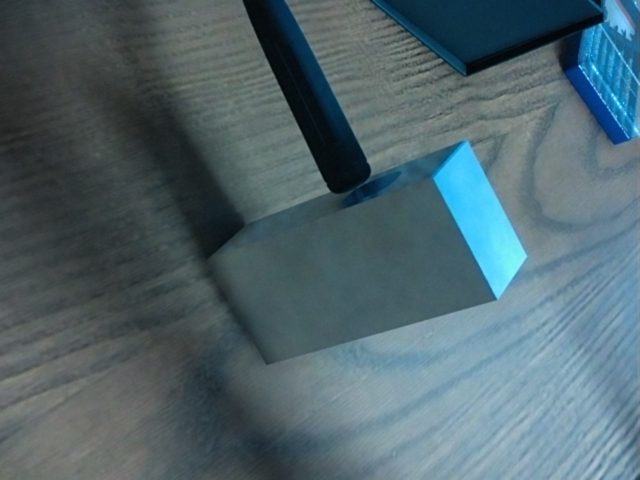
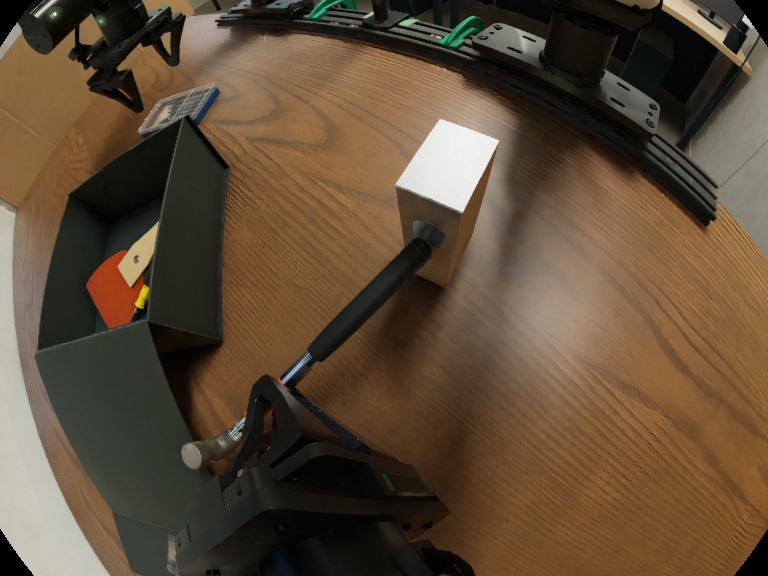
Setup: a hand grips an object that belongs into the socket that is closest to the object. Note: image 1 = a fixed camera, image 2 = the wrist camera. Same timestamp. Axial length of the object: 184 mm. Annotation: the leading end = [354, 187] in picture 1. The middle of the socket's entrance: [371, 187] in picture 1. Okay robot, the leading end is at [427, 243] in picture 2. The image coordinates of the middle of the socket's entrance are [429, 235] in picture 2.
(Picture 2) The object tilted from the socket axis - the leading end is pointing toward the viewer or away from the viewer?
toward
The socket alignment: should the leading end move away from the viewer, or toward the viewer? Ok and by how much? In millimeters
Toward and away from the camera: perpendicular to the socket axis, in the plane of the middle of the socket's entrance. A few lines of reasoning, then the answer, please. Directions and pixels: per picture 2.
Picture 2: leading end at [427, 243], socket at [429, 235]
Picture 1: leading end at [354, 187], socket at [371, 187]
Let g be the gap along the axis, d the offset away from picture 2's camera, and s the offset to the right in picture 2
s ≈ 1.4 mm
In picture 2 it looks 4.3 mm out along the axis: 0.91 g + 0.41 d = 4.3
In picture 1 it looks -5.1 mm across the axis (right is positive): -0.7 d - 0.72 s = -5.1
Solving: g = 2.1 mm, d = 5.8 mm
Answer: toward, 5.8 mm
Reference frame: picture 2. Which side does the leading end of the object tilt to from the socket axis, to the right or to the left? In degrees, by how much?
right, 16 degrees
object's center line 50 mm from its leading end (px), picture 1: [290, 58]
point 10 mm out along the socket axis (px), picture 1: [357, 161]
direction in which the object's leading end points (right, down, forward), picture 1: [0.43, 0.89, -0.13]
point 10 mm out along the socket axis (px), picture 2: [419, 251]
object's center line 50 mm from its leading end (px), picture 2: [357, 313]
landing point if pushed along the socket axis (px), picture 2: [429, 240]
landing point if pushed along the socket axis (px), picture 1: [357, 193]
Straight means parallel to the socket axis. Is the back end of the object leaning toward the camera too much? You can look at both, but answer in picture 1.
No
